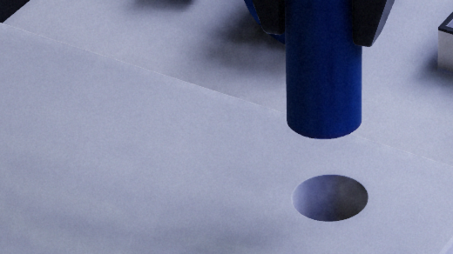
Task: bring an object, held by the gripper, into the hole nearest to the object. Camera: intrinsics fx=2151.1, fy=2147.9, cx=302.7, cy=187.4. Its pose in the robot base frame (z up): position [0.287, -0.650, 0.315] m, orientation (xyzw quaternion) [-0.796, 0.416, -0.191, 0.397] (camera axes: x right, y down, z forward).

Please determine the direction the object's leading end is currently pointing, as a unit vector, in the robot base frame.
[-0.10, -0.05, -0.99]

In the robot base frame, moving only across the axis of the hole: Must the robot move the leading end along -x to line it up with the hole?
No
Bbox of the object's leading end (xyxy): [286, 103, 361, 140]
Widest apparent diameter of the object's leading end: 75 px
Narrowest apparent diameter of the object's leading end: 37 px
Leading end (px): [324, 121]
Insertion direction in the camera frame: [0.03, 0.79, 0.61]
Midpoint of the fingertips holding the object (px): [330, 33]
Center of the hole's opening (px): [329, 197]
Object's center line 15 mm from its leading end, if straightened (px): [322, 64]
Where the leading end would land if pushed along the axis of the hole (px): [326, 205]

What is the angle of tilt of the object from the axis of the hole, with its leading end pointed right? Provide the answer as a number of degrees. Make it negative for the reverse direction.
-1

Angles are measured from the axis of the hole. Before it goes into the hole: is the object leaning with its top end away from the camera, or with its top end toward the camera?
away
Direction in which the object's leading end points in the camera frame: [0.01, 0.85, 0.52]

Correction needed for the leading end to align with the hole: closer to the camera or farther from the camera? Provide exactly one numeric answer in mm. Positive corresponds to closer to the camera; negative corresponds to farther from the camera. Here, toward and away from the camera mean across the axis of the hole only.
-3.0

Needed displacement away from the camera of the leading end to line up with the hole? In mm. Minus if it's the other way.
3.0

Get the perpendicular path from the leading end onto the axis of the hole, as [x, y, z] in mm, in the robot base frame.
[2.9, 1.1, 0.0]
